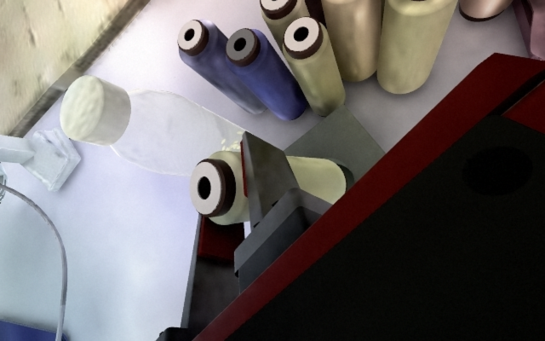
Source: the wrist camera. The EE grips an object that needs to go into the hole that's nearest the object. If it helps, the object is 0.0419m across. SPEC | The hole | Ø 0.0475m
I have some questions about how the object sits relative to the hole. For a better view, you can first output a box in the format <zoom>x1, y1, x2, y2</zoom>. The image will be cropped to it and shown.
<zoom>150, 50, 420, 320</zoom>
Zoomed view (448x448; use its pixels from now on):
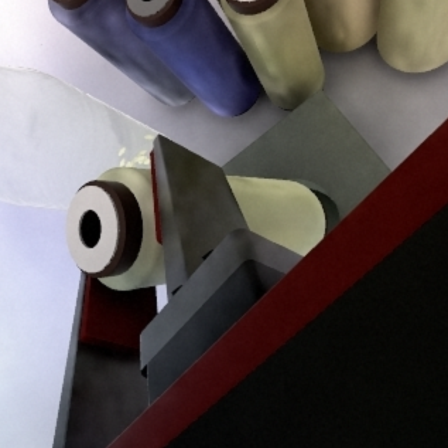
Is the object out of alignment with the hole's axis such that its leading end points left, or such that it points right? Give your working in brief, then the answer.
Leading end at [290, 222]
50 mm back along its center line: [234, 224]
If it were straight, that would be at [268, 214]
The difference has a component of 35.5 px left
At about 2.42 px/mm, that's 35.5 / 2.42 = 14.7 mm
Its rear end leans asin(14.7 / 50) = 17° that way, so its leading end points right
Answer: Right
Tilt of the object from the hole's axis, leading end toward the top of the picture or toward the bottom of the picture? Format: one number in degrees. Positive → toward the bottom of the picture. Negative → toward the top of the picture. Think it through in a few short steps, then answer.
Leading end at [290, 222]
50 mm back along its center line: [234, 224]
If it were straight, that would be at [268, 214]
The difference has a component of 8.4 px toward the bottom of the picture
At about 2.49 px/mm, that's 8.4 / 2.49 = 3.4 mm
Its rear end leans asin(3.4 / 50) = 4° that way, so its leading end points toward the top of the picture
Answer: -4
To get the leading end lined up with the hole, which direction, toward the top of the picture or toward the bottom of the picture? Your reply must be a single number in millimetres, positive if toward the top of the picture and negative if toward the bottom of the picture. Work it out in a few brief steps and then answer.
Leading end at [290, 222], hole at [293, 223]
Gap along the axis ≈ 9.9 mm
Pushed straight in, it lands at [293, 223]
Its miss has a component of 0.9 px toward the bottom of the picture
Scale that way ≈ 1.88 px/mm
Offset = 0.9 / 1.88 = 0.5 mm
Answer: 0.5
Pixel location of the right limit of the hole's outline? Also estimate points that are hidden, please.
[340, 221]
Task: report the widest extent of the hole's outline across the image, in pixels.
91 px
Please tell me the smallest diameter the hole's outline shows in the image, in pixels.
89 px
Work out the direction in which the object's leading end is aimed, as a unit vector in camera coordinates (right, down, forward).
[0.63, 0.03, 0.77]
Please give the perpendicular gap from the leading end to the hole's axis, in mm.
0.6 mm
